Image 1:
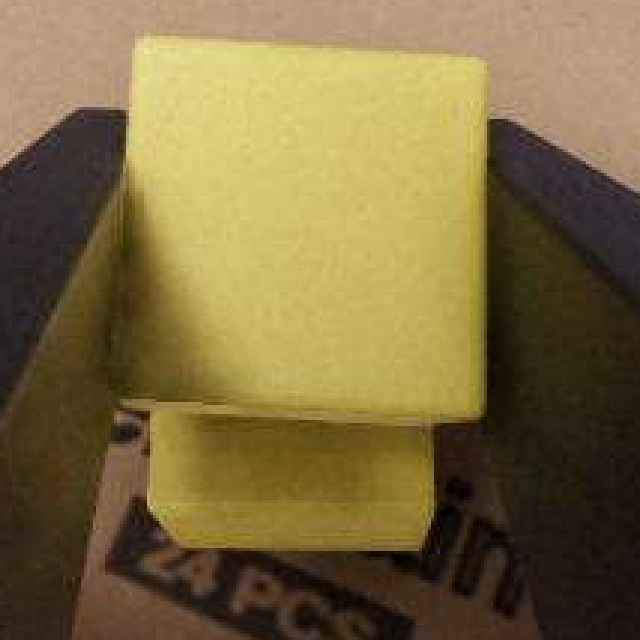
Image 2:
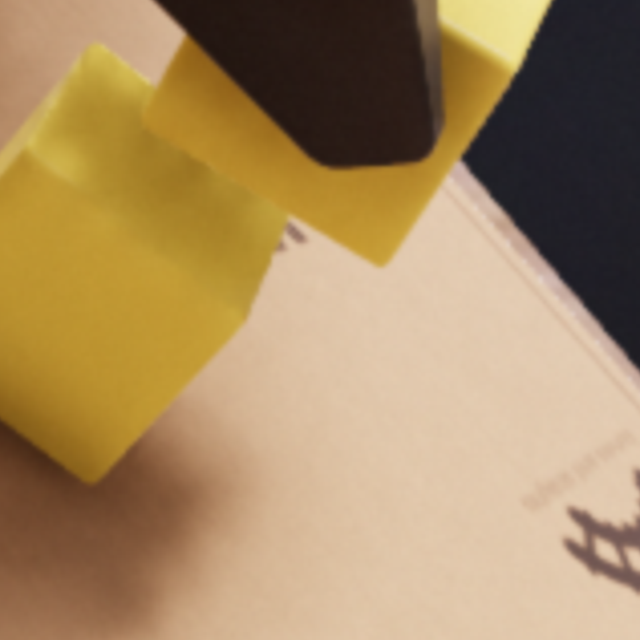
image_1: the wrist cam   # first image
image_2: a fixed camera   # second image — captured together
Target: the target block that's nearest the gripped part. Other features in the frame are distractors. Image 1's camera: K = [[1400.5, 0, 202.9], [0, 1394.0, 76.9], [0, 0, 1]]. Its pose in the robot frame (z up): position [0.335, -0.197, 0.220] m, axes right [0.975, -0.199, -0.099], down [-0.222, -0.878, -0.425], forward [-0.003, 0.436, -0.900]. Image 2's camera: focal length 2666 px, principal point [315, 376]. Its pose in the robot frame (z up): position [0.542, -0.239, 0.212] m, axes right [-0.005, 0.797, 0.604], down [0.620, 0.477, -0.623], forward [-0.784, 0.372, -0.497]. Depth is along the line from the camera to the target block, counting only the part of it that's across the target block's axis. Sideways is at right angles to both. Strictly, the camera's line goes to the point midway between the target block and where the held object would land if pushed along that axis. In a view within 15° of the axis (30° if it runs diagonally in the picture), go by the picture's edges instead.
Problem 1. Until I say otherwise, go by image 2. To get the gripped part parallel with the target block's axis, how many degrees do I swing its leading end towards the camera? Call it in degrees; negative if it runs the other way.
9.3
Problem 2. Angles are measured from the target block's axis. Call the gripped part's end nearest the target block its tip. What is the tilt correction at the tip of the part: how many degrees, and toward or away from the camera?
9.3° toward the camera
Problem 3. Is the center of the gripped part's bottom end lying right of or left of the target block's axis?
Right
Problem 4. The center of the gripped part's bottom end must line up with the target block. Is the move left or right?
Left
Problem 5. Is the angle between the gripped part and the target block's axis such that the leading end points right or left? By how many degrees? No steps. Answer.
9.1° right
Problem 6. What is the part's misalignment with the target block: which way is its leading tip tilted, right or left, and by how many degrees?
Right, 9.1 degrees
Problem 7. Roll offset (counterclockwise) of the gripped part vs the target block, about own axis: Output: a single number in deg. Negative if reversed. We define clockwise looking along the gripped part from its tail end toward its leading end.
-2.3
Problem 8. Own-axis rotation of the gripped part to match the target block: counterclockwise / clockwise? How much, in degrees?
2.3° counterclockwise
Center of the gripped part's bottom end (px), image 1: [274, 266]
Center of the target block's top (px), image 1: [288, 372]
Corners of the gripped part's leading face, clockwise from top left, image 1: [137, 113], [424, 132], [419, 426], [115, 408]
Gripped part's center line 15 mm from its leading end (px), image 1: [291, 241]
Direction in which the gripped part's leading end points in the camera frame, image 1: [-0.04, 0.26, 0.97]
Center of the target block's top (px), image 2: [169, 174]
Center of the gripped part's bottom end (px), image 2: [301, 129]
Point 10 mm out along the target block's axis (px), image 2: [233, 101]
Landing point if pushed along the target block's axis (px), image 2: [225, 213]
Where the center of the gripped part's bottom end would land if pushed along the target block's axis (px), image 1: [281, 303]
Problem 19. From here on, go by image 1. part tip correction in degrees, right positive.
7.7
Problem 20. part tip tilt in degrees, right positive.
-7.7
